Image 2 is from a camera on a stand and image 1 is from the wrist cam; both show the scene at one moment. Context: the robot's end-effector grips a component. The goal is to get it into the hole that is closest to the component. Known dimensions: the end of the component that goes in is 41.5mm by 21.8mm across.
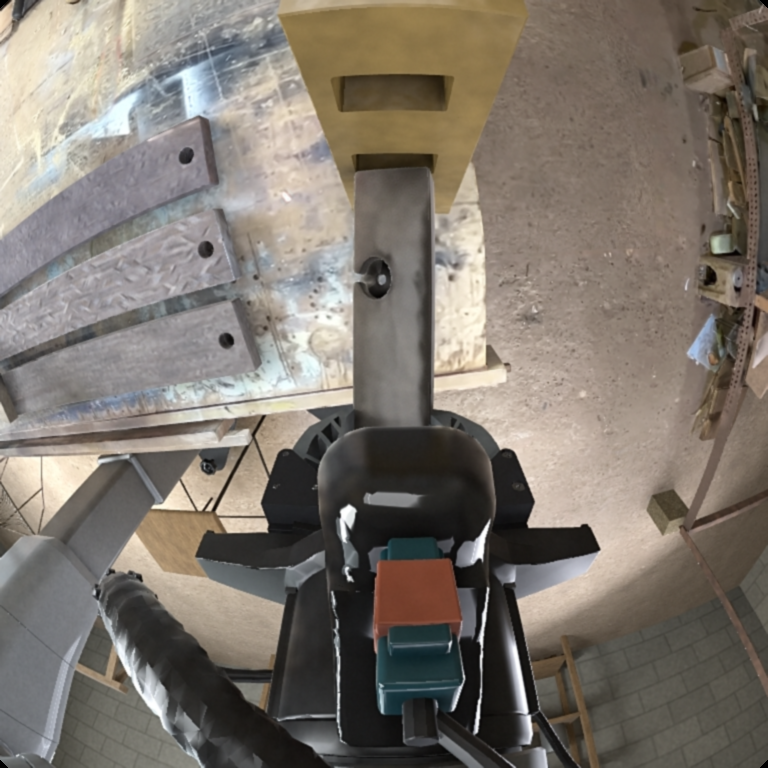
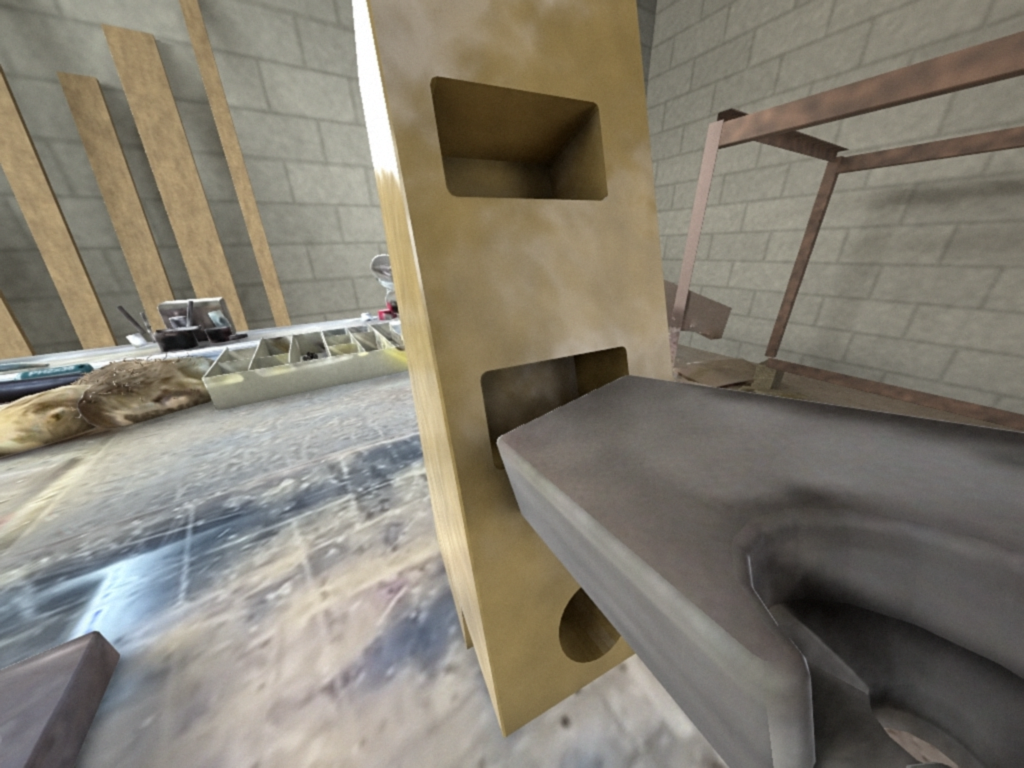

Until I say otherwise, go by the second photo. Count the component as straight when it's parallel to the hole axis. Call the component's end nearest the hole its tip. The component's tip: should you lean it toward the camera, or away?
away
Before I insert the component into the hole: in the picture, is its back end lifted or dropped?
Dropped
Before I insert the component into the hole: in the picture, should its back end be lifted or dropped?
Lifted
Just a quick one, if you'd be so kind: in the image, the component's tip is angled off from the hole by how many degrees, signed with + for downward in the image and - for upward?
-3°
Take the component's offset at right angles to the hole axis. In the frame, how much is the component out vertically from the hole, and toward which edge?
8.8 mm, toward the bottom edge
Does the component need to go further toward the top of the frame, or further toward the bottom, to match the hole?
Further toward the top
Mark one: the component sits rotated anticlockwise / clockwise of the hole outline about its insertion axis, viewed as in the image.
anticlockwise
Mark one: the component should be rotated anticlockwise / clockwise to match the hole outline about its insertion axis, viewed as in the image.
clockwise
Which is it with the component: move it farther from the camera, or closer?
Move it closer to the camera, 4.2 mm.
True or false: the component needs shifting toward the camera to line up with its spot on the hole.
True
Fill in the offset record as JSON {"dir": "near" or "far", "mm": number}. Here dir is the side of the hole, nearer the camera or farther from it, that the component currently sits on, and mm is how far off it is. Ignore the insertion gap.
{"dir": "far", "mm": 4.2}
